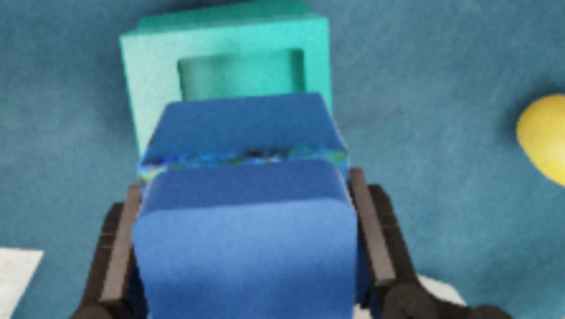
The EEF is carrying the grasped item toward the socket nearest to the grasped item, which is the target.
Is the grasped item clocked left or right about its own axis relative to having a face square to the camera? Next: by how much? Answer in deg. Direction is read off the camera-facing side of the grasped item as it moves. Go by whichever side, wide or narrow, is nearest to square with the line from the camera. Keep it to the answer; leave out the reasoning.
Left, 3.6 degrees
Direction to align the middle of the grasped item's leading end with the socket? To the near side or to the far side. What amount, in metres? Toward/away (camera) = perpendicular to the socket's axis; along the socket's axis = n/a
Near side, 0.0094 m
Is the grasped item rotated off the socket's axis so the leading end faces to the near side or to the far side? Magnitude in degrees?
Near side, 8.4 degrees
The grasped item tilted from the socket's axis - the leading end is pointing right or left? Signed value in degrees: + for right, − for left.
+0.8
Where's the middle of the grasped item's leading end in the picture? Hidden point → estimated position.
(249, 163)
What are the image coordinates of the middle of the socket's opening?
(246, 112)
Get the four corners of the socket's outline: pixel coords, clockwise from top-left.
(176, 58), (303, 46), (310, 163), (192, 174)
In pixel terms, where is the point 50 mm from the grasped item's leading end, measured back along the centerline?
(250, 258)
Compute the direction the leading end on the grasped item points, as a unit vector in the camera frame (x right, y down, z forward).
[-0.04, -0.37, 0.93]
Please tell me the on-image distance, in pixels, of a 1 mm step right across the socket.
1.9
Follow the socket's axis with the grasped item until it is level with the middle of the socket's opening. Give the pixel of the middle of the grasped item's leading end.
(248, 129)
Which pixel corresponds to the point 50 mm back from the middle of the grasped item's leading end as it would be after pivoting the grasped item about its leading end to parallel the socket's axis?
(252, 239)
